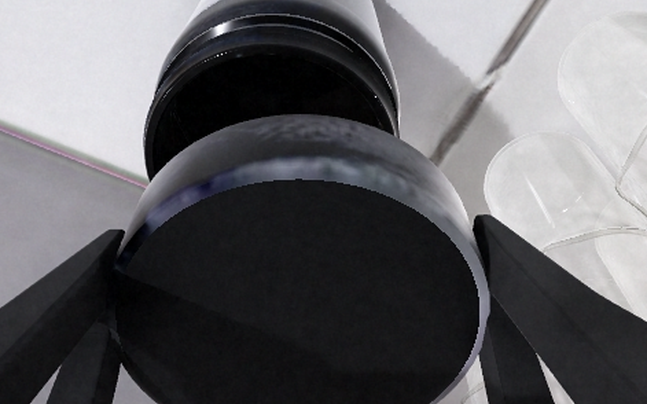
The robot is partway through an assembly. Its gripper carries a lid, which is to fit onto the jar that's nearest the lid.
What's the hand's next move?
Move the lid 7.8 mm left and 4.5 mm toward the camera. Then guide it straight on.
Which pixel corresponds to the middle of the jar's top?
(271, 164)
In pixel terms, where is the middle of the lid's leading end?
(300, 263)
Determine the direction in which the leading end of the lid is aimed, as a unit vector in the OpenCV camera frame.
[-0.02, -0.47, 0.88]
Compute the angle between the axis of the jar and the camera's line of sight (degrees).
30.6 deg
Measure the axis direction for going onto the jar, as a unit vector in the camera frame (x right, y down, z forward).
[-0.01, -0.44, 0.90]
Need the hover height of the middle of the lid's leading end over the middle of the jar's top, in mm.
28.4 mm
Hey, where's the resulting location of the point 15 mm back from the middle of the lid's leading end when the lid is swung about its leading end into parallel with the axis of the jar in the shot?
(298, 320)
